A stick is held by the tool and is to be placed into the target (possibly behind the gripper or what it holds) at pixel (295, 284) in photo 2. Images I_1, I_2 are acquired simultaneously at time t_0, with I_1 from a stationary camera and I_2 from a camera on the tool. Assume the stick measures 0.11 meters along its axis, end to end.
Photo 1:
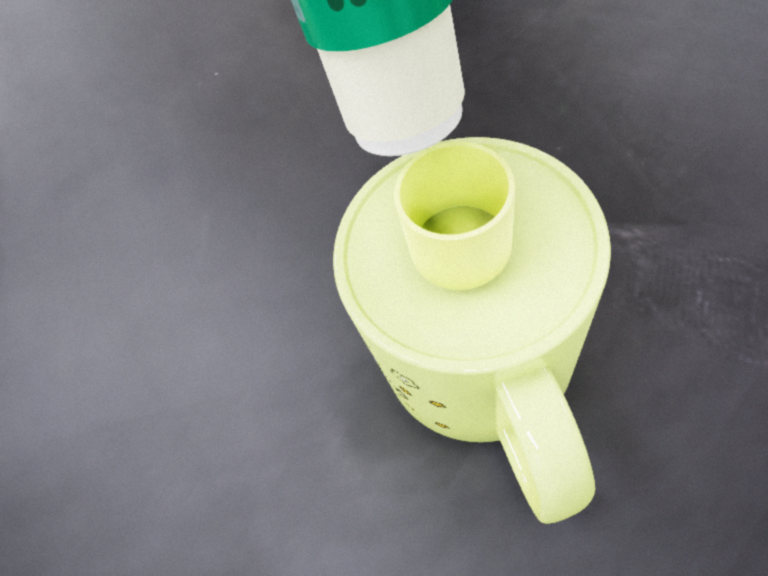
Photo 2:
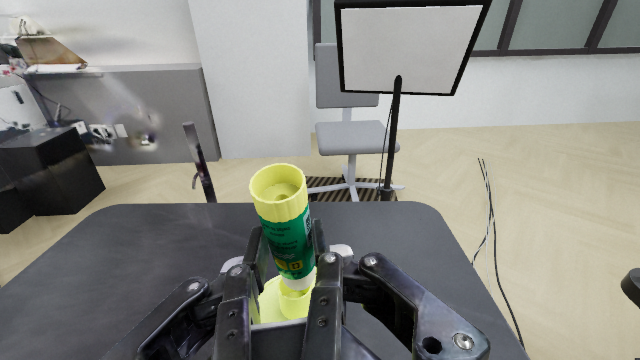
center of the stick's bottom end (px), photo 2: [299, 275]
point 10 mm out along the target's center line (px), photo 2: [294, 276]
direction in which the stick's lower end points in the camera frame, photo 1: [0.27, 0.64, 0.72]
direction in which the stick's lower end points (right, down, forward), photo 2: [0.05, 0.71, 0.71]
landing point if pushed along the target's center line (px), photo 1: [419, 179]

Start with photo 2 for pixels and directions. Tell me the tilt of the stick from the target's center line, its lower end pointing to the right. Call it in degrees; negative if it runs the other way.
+4

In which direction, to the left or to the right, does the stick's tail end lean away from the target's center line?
left
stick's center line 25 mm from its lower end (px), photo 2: [295, 260]
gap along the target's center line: 20.1 mm
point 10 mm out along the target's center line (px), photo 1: [450, 162]
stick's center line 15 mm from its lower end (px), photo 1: [391, 60]
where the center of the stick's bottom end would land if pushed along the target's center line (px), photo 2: [300, 291]
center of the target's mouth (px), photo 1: [453, 188]

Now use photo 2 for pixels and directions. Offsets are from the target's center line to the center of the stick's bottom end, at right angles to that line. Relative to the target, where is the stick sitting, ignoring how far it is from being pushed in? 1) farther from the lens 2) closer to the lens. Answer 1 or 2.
2

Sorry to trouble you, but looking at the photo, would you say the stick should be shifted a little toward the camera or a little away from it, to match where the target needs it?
away
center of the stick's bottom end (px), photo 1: [408, 123]

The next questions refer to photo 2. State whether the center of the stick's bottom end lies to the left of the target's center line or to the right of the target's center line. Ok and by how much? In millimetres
4.2 mm right

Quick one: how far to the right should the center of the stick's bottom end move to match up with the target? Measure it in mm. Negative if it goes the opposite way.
-4.2

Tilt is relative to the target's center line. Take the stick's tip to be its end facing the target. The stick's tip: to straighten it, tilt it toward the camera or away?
Toward, by 14°.

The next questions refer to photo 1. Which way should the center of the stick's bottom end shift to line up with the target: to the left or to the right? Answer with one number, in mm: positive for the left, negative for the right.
-8.0

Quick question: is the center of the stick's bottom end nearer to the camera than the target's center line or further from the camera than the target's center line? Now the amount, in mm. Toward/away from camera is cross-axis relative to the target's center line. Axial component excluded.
4.8 mm further

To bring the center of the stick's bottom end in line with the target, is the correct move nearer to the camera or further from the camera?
nearer
